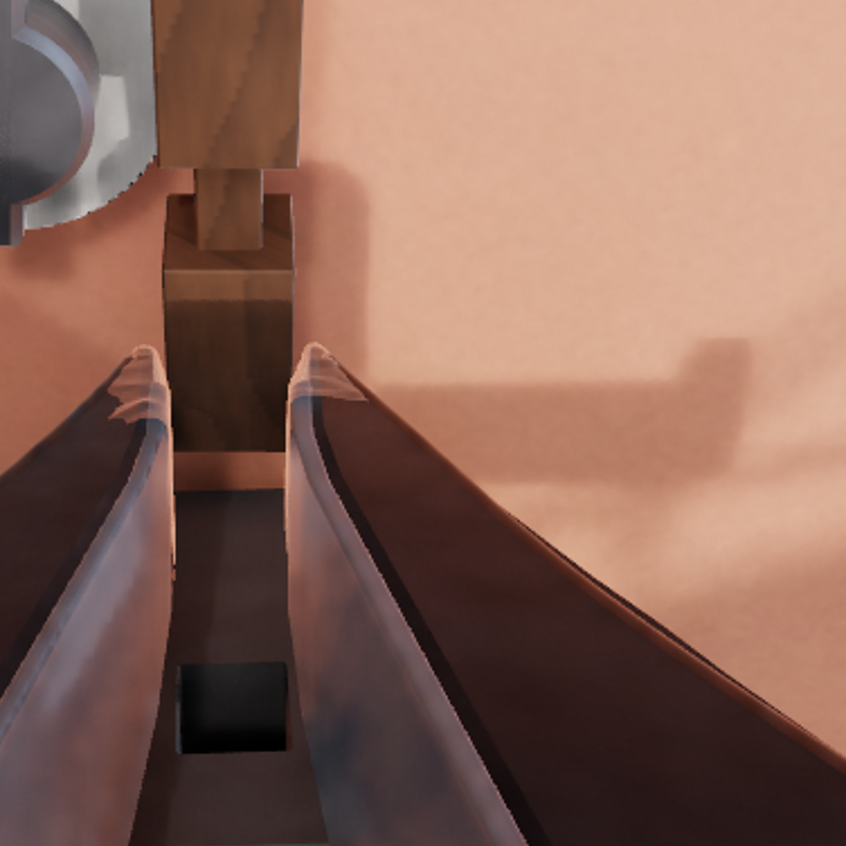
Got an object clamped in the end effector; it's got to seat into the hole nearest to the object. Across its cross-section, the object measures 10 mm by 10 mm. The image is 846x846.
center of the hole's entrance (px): (233, 706)
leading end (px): (229, 411)
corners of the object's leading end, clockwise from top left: (173, 371), (286, 371), (289, 454), (168, 454)
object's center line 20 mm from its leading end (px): (228, 225)
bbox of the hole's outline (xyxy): [176, 661, 293, 754]
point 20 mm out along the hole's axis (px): (229, 550)
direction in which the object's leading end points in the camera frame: [0.00, 0.79, 0.61]
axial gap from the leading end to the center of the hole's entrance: 34 mm
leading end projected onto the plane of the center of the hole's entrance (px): (235, 693)
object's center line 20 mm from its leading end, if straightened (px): (225, 208)
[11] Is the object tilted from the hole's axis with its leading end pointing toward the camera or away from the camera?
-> away
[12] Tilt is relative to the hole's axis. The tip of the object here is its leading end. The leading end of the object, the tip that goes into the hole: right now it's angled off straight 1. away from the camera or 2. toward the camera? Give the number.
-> 1
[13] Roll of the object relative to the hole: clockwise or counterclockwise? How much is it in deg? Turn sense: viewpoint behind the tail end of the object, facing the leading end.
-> clockwise, 1.9°
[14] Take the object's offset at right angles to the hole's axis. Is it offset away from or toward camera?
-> Away
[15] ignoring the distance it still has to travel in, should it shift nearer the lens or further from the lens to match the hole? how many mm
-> nearer the lens, 2 mm
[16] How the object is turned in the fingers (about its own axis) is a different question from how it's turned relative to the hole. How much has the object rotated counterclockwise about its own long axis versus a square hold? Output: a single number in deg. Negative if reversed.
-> 0.0
